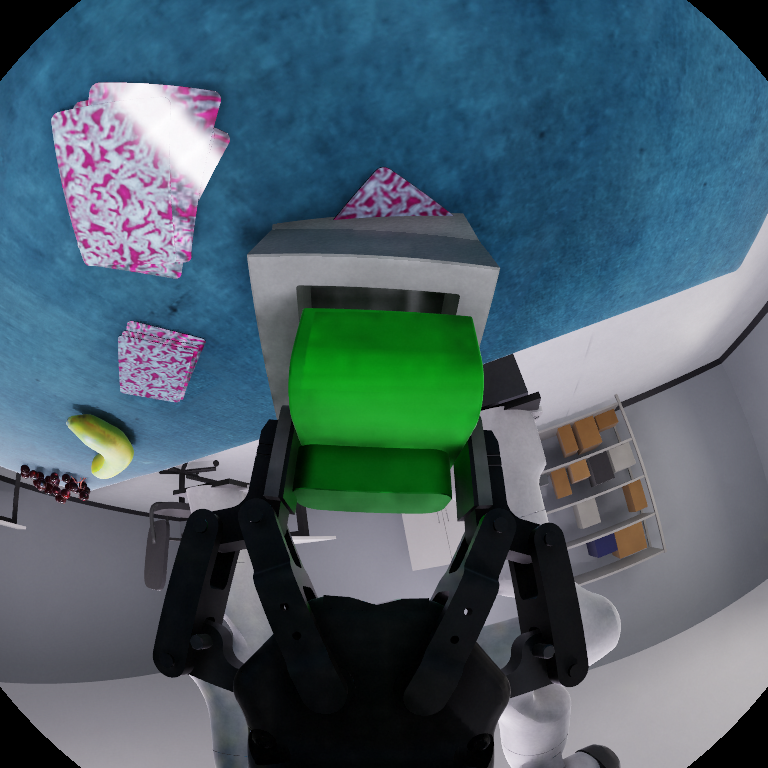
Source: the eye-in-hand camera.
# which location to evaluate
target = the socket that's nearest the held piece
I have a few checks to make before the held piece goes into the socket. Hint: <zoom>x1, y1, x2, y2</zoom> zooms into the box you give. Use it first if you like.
<zoom>180, 130, 570, 520</zoom>
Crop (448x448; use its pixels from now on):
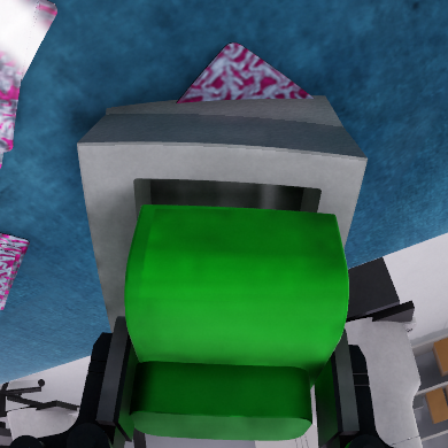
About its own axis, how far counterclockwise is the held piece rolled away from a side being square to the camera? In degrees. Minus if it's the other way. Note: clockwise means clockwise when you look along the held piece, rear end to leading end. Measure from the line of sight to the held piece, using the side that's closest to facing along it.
-2
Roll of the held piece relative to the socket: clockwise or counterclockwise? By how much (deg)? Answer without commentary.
1 deg counterclockwise
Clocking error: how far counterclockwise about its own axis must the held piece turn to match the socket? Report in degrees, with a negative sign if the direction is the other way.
-1
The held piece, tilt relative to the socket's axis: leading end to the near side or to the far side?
Near side
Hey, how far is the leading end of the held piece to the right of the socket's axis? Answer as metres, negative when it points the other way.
0.0042
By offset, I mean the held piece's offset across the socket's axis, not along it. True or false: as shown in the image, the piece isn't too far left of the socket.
True
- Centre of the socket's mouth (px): (223, 259)
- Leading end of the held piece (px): (234, 271)
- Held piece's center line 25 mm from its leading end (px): (233, 330)
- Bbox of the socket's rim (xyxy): [133, 178, 322, 323]
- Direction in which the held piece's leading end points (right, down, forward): [0.02, -0.81, 0.59]
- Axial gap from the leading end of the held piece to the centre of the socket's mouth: 0.0074 m
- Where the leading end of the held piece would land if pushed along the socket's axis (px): (234, 259)
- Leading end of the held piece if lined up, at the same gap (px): (222, 272)
